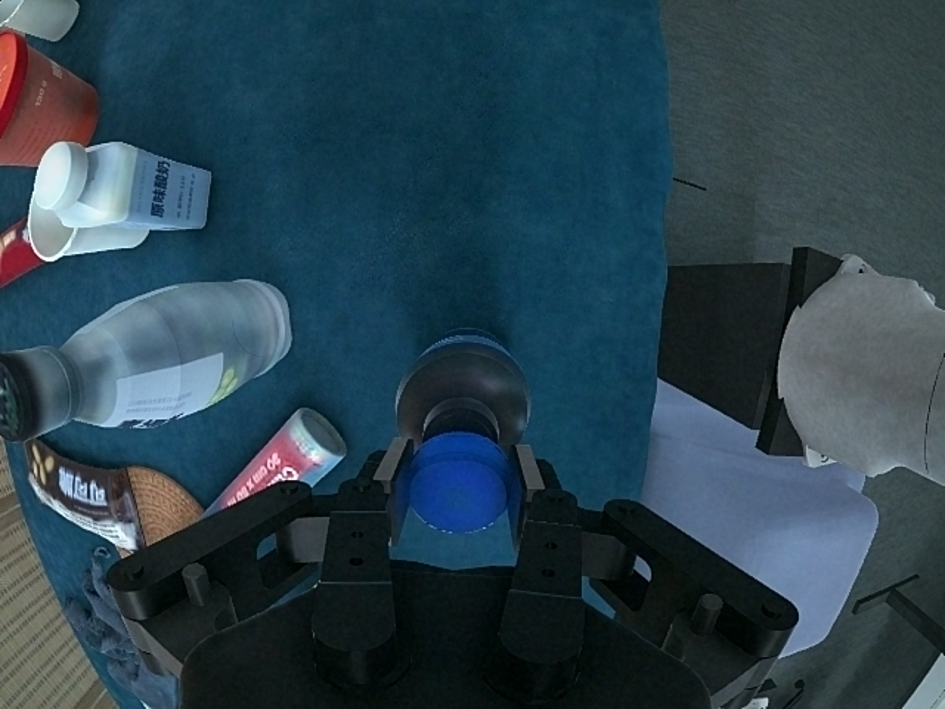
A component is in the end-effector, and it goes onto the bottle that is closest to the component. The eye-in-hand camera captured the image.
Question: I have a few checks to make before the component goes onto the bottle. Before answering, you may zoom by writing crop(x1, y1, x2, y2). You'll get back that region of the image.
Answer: crop(360, 330, 560, 530)
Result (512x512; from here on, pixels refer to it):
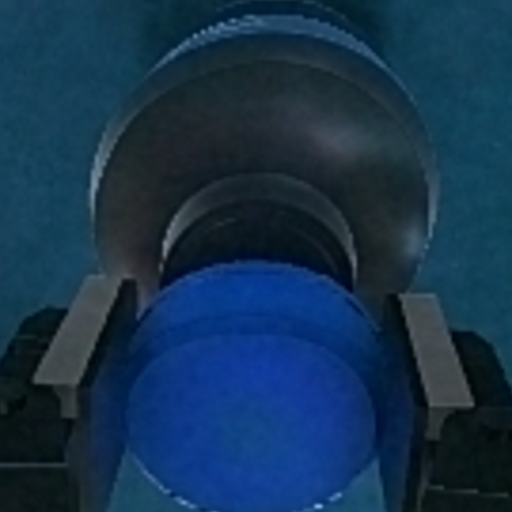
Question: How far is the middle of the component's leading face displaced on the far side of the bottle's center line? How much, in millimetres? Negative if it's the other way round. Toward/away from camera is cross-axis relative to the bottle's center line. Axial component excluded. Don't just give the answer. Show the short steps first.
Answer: Leading end at (255, 365), bottle at (257, 297)
Gap along the axis ≈ 7.9 mm
Pushed straight on, it lands at (256, 342)
Its miss has a component of 44.4 px further from the camera
Scale that way ≈ 6.49 px/mm
Offset = 44.4 / 6.49 = 6.8 mm
Answer: 6.8
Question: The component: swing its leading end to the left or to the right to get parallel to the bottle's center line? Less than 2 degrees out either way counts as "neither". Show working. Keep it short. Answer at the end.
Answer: Leading end at (255, 365)
10 mm back along its center line: (254, 406)
If it were straight, that would be at (254, 397)
The difference has a component of 0.3 px to the left
At about 7.9 px/mm, that's 0.3 / 7.9 = 0.0 mm
Its back end leans asin(0.0 / 10) = 0° that way
Answer: neither
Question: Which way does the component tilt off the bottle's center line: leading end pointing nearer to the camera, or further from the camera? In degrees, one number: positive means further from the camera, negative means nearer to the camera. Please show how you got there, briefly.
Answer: If it were straight, the component would be seen about 25° from end-on
It's seen about 32° from end-on
Its back end leans 32 - 25 = 7° further from the camera, so its leading end points nearer to the camera
Answer: -7
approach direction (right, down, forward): [-0.01, -0.17, 0.99]
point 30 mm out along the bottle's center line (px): (253, 391)
